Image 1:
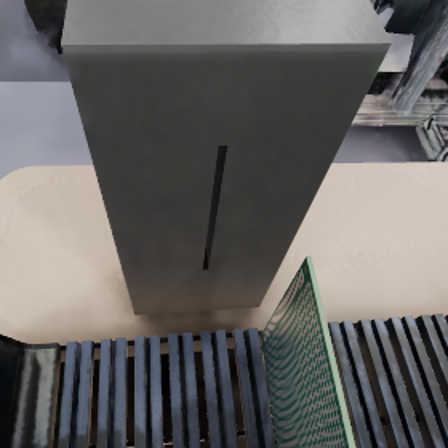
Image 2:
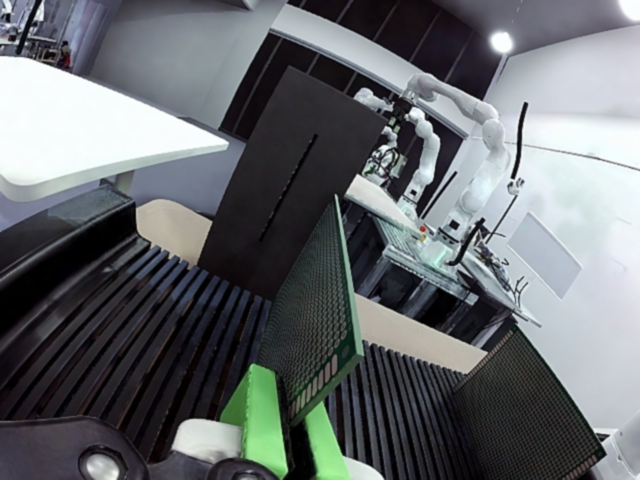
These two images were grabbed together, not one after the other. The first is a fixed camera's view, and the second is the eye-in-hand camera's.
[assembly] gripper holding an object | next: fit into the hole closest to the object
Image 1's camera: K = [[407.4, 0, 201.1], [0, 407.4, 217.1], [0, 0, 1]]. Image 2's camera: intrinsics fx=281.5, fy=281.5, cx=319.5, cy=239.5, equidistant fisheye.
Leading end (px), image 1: x=280, y=303
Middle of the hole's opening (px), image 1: x=212, y=222
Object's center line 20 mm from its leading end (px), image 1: x=289, y=357
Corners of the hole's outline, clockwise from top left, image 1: x=218, y=145, x=227, y=145, x=208, y=269, x=202, y=269
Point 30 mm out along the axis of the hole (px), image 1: x=221, y=302
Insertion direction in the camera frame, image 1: [-0.08, -0.85, 0.53]
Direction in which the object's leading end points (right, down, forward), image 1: [-0.06, -0.84, 0.53]
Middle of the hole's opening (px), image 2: x=286, y=190
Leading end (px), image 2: x=302, y=252
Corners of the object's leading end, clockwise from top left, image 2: x=334, y=193, x=337, y=195, x=276, y=300, x=273, y=299
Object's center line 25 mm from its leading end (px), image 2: x=298, y=271
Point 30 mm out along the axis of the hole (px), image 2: x=279, y=202
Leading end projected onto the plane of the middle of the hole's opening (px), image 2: x=304, y=237
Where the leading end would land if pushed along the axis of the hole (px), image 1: x=270, y=248
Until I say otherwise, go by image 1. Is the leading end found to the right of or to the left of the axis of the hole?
Right
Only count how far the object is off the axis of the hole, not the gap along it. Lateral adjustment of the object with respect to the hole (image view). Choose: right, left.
Left
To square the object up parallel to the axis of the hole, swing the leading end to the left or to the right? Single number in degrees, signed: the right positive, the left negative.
-1
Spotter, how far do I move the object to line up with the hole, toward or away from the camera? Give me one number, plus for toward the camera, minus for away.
+27.7 mm
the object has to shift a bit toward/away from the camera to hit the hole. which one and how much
toward, 27.7 mm
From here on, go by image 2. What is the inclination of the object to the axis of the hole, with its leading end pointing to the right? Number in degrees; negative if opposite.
1
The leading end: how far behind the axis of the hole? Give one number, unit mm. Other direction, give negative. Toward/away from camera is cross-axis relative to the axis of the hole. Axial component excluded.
27.5
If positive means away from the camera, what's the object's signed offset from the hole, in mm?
+27.5 mm
